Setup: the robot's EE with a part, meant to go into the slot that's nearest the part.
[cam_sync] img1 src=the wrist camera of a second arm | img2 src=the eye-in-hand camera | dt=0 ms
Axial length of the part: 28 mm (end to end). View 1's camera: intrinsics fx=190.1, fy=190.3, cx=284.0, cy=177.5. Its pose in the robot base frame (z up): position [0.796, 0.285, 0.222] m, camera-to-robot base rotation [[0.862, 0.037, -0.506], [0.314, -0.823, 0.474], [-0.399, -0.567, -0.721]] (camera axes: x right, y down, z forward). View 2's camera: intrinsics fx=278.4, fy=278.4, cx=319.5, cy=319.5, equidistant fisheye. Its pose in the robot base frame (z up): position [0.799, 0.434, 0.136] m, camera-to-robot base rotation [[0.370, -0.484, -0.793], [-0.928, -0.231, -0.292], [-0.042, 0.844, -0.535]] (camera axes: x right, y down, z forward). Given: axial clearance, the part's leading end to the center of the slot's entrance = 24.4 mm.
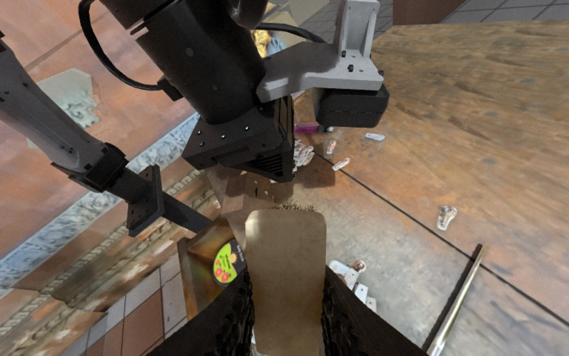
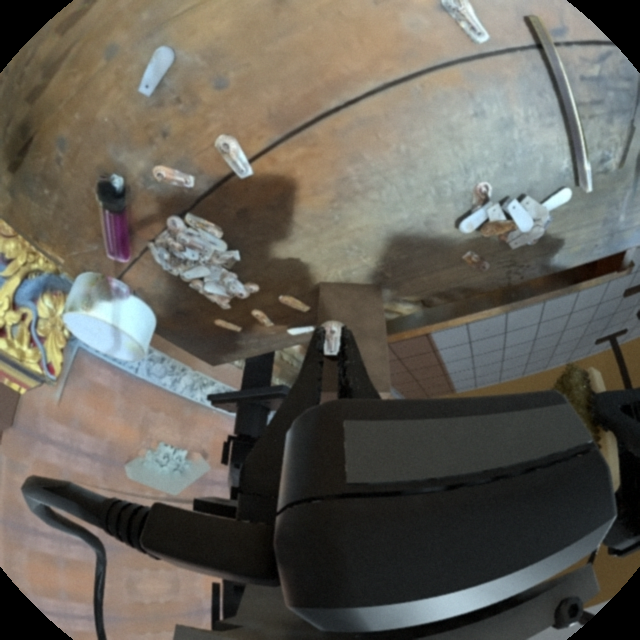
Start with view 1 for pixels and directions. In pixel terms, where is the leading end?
(271, 180)
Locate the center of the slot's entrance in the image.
(256, 191)
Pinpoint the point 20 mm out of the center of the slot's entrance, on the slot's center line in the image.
(271, 187)
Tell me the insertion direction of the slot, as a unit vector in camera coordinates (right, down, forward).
[-0.92, 0.26, 0.30]
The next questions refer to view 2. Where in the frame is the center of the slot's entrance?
(334, 357)
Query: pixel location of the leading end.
(330, 354)
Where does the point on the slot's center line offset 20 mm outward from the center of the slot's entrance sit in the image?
(336, 343)
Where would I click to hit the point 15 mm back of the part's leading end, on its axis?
(332, 338)
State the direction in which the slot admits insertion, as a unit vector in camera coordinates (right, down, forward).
[-0.01, 0.53, 0.84]
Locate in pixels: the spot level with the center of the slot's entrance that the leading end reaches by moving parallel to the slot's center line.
(328, 370)
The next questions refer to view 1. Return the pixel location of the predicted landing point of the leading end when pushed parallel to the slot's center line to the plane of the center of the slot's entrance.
(252, 185)
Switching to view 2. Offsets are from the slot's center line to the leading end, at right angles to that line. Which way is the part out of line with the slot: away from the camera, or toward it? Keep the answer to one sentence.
It is out of line toward the camera.
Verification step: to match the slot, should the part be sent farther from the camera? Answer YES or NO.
YES
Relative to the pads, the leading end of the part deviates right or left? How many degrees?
2° right
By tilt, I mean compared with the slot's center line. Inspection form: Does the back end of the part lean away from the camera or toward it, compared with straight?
The back end leans 7° away from the camera.
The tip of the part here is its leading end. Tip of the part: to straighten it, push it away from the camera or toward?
Away
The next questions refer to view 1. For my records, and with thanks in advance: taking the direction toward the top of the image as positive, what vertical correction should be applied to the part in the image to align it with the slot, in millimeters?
-8.3 mm
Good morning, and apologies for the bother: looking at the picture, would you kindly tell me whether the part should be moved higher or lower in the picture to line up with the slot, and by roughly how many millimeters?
Lower, by 8.3 mm
